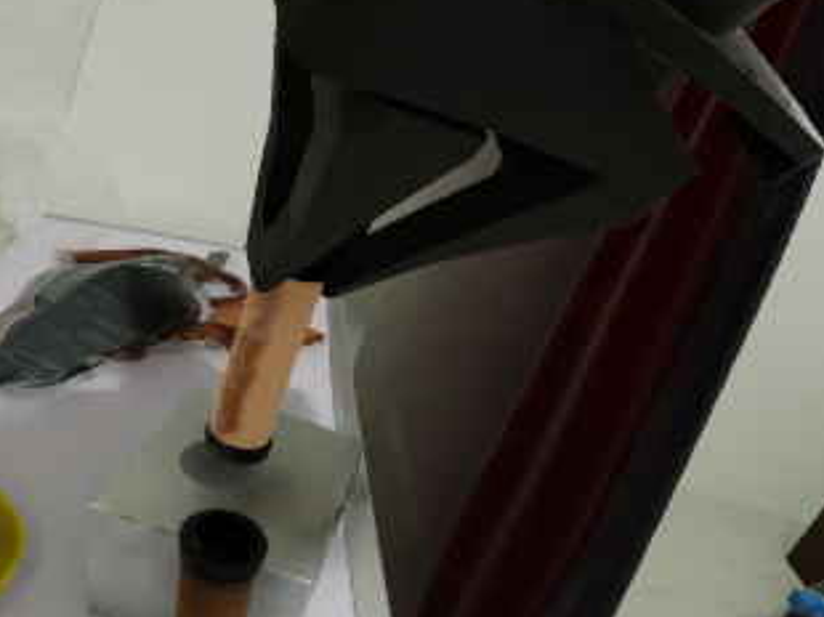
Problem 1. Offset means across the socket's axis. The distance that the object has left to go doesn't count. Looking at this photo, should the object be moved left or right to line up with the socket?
It should be moved left.
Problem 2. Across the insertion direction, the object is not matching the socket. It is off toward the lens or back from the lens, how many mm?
Back from the lens, 2 mm.
